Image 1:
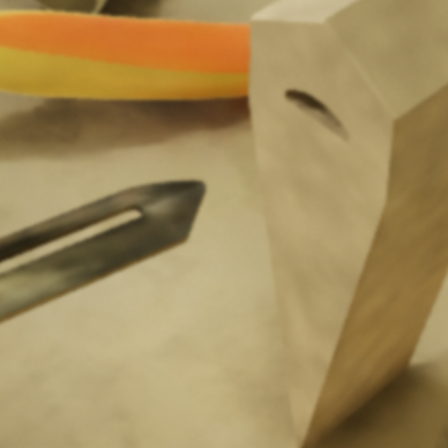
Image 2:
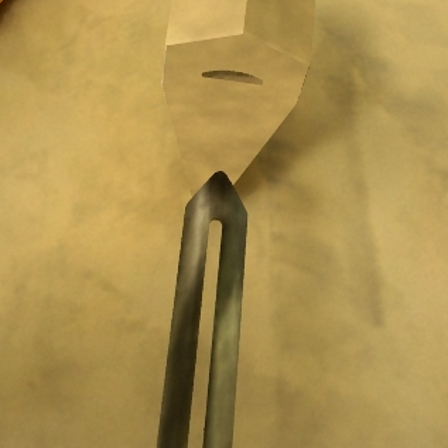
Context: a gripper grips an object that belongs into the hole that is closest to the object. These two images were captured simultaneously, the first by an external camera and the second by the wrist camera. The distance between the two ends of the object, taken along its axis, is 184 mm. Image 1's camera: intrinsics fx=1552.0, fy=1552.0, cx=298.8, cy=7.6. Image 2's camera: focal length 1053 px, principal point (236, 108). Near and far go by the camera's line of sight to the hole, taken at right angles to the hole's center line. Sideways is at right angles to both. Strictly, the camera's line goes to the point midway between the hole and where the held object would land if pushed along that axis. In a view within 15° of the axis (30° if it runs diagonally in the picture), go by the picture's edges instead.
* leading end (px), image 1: (204, 185)
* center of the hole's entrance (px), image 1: (317, 110)
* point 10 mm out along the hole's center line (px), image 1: (254, 151)
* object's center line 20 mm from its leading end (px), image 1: (59, 249)
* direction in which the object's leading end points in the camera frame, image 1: [0.69, -0.25, 0.67]
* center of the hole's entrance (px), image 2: (233, 76)
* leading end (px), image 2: (220, 172)
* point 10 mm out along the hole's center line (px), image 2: (227, 129)
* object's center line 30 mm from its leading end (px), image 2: (201, 343)
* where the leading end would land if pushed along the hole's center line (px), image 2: (232, 76)
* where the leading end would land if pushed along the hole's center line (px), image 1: (315, 111)
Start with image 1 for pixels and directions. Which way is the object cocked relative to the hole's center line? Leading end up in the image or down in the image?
down
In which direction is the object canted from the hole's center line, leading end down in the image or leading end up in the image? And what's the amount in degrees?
down, 7.7 degrees
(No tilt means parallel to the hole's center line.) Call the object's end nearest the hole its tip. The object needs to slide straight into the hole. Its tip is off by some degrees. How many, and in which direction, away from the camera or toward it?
10.0 degrees, away from the camera.
